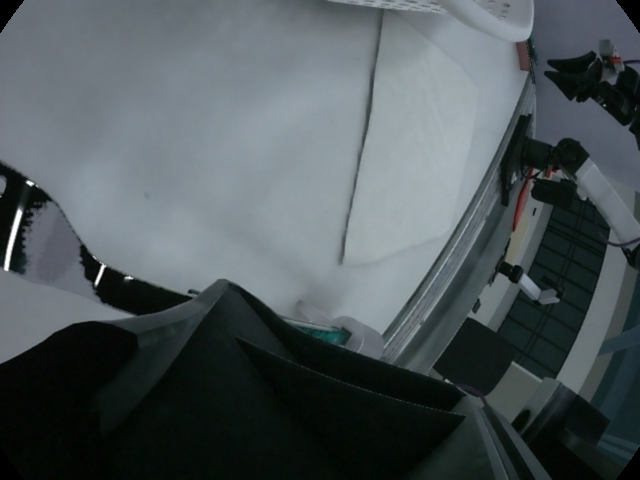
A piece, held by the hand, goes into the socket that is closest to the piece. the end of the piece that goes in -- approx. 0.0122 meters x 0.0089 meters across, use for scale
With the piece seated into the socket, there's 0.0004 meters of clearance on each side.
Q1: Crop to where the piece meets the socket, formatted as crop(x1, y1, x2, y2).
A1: crop(260, 270, 360, 370)
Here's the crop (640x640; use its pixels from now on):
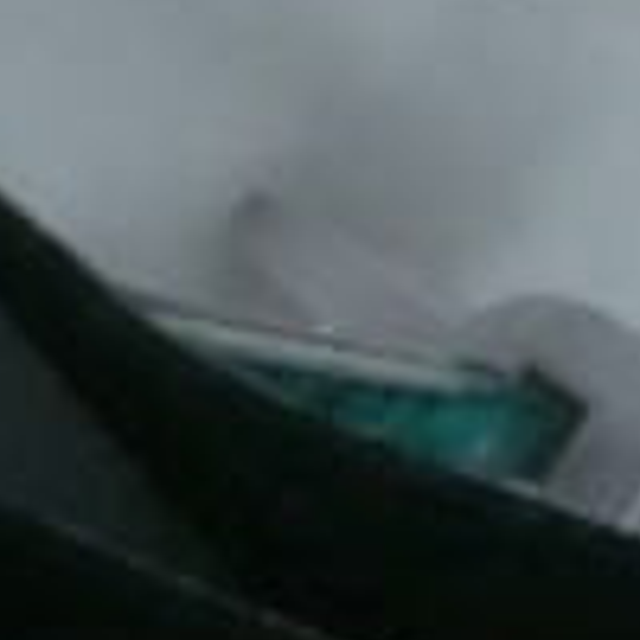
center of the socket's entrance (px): (524, 435)
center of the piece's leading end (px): (500, 434)
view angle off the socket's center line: 28°
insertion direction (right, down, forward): [0.51, 0.47, 0.72]
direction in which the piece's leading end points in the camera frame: [0.44, 0.37, 0.82]
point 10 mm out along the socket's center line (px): (480, 418)
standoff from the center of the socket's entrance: 2.6 mm
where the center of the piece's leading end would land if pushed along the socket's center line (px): (511, 438)
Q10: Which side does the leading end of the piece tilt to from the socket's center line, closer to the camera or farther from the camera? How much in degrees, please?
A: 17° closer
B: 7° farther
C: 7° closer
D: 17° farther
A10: B
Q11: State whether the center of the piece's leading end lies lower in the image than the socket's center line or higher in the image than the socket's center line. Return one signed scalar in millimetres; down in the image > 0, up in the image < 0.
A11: 0.8
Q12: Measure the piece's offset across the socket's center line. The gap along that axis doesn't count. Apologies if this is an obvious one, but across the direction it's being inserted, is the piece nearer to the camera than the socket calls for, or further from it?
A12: further
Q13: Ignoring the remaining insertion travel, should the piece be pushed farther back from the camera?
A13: No.
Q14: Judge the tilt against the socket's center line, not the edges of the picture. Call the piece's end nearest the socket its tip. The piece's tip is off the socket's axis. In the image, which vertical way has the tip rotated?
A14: Up
